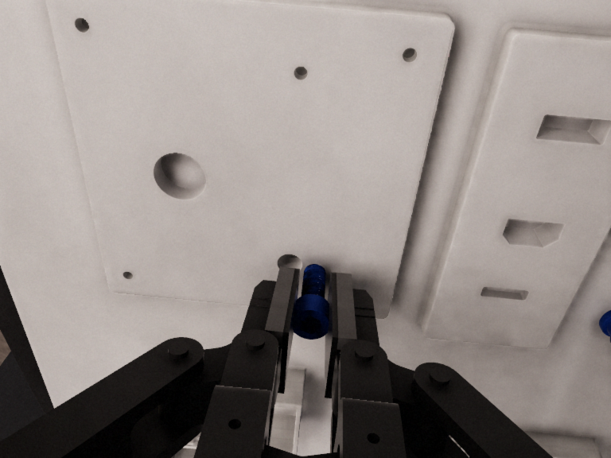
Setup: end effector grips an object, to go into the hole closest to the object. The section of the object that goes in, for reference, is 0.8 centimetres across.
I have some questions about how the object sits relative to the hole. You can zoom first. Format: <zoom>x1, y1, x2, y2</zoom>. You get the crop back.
<zoom>240, 220, 370, 350</zoom>
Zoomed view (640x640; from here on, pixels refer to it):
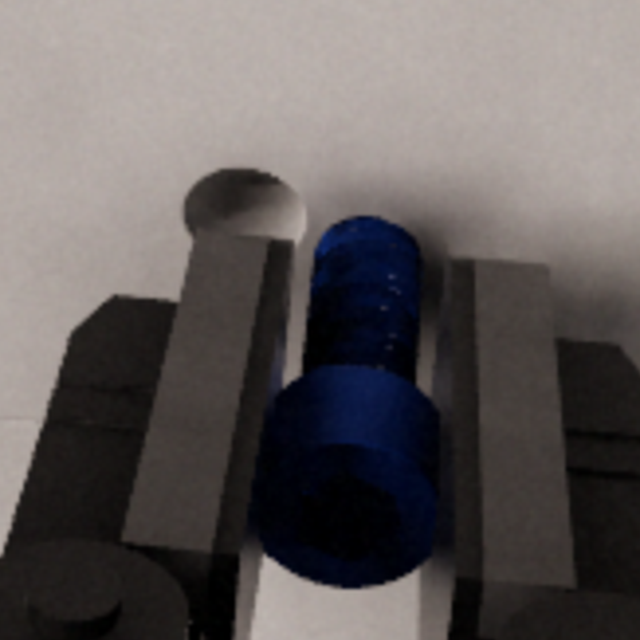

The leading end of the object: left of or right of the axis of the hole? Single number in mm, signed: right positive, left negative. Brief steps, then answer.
Leading end at [368, 256], hole at [244, 217]
Gap along the axis ≈ 1.5 mm
Pushed straight in, it lands at [369, 243]
Its miss has a component of 127.4 px right
Scale that way ≈ 13.52 px/mm
Offset = 127.4 / 13.52 = 9.4 mm
=> 9.4

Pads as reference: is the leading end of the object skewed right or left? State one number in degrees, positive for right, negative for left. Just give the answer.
0

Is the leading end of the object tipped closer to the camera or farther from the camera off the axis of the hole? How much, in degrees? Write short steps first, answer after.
Leading end at [368, 256]
20 mm back along its center line: [354, 434]
If it were straight, that would be at [353, 449]
The difference has a component of 14.3 px closer to the camera
At about 10.87 px/mm, that's 14.3 / 10.87 = 1.3 mm
Its rear end leans asin(1.3 / 20) = 4° that way, so its leading end points farther from the camera
=> Farther, 4°

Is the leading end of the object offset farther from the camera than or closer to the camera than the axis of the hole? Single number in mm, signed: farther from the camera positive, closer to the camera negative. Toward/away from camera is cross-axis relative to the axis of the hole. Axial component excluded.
1.1
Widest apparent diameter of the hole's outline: 120 px
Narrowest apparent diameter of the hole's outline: 92 px
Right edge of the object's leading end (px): [423, 262]
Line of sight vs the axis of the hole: 39°
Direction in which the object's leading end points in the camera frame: [0.07, -0.52, 0.85]
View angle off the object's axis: 36°
